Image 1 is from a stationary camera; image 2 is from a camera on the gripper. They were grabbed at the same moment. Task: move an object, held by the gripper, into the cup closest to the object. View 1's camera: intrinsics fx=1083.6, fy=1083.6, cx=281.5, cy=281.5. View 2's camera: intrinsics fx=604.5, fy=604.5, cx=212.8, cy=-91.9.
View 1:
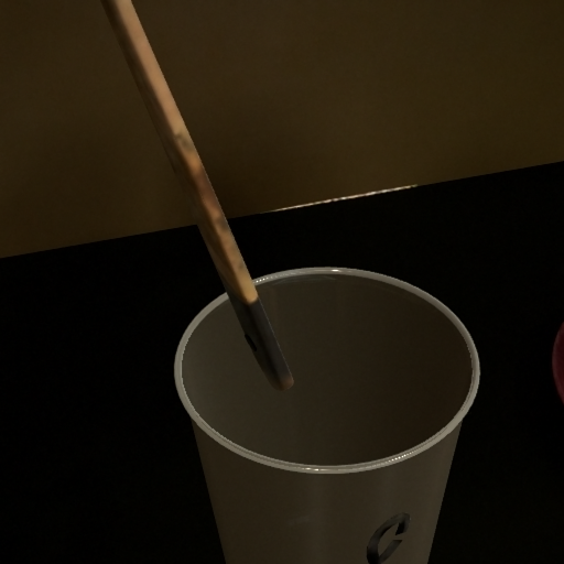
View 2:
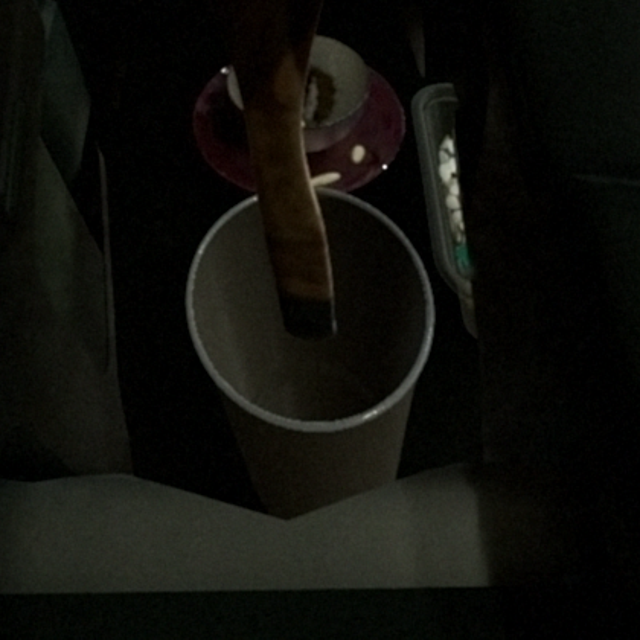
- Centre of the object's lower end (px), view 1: (280, 381)
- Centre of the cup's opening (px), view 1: (326, 356)
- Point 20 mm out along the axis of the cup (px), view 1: (326, 308)
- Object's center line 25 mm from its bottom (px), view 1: (259, 330)
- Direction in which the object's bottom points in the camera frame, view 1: [0.25, 0.67, 0.70]
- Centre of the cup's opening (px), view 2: (305, 285)
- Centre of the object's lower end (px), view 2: (313, 333)
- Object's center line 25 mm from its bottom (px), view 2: (311, 310)
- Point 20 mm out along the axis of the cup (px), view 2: (302, 251)
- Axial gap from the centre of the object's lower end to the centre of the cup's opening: 0.8 mm
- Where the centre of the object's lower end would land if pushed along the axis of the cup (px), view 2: (313, 334)
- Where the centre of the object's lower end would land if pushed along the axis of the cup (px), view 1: (280, 383)

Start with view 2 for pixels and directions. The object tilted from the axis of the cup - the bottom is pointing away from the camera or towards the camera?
Away

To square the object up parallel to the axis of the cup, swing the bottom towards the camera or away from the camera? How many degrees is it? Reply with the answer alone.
15.7° towards

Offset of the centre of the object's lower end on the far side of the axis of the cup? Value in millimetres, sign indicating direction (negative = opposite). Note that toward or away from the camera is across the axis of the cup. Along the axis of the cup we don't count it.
-19.0

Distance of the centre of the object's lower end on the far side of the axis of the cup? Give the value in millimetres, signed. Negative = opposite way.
-19.0

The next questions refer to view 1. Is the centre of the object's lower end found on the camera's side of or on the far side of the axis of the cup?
Camera's side

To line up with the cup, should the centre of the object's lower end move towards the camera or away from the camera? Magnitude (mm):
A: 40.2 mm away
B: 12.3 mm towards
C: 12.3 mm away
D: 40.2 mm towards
C

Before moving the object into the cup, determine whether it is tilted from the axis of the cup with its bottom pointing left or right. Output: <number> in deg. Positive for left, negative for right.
-13.2

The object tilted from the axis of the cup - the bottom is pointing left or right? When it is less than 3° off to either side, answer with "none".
Right
